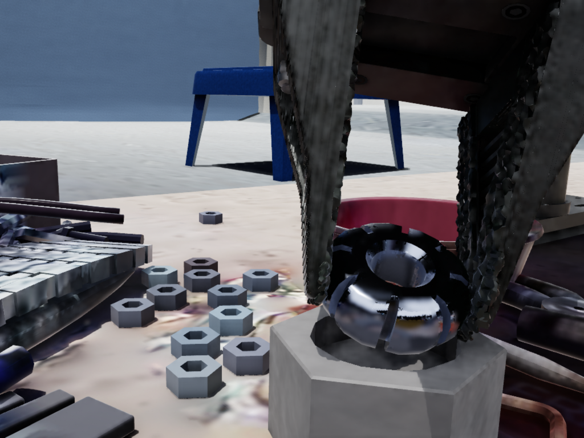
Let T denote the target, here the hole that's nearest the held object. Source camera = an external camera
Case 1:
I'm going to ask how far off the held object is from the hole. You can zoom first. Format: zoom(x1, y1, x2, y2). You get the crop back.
zoom(270, 158, 550, 438)
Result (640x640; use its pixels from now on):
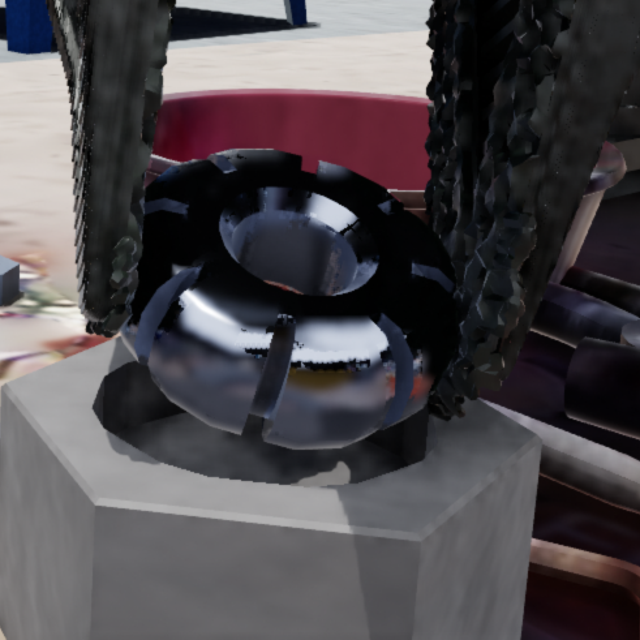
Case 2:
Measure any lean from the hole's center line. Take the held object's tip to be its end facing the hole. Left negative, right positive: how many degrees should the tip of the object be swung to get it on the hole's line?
10°
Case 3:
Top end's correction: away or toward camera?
away
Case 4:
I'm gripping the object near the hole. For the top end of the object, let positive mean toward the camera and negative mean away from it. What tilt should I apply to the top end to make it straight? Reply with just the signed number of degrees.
-24
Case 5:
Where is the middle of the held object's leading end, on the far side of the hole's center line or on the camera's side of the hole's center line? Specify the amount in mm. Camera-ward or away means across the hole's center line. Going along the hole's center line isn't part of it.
0.1 mm to the far side
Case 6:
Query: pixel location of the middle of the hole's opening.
[262, 407]
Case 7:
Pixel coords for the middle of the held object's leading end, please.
[267, 334]
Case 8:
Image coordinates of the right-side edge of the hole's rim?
[439, 424]
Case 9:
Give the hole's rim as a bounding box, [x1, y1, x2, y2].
[91, 346, 437, 487]
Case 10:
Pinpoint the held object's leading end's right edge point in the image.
[419, 367]
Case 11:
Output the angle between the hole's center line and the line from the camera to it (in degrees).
67
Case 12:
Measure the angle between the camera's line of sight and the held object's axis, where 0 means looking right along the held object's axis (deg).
47
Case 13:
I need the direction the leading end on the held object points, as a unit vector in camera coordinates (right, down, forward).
[-0.13, 0.79, 0.60]
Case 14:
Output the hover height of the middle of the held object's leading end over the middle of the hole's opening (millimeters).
9.3
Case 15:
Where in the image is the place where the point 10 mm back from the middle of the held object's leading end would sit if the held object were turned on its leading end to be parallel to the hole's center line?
[272, 254]
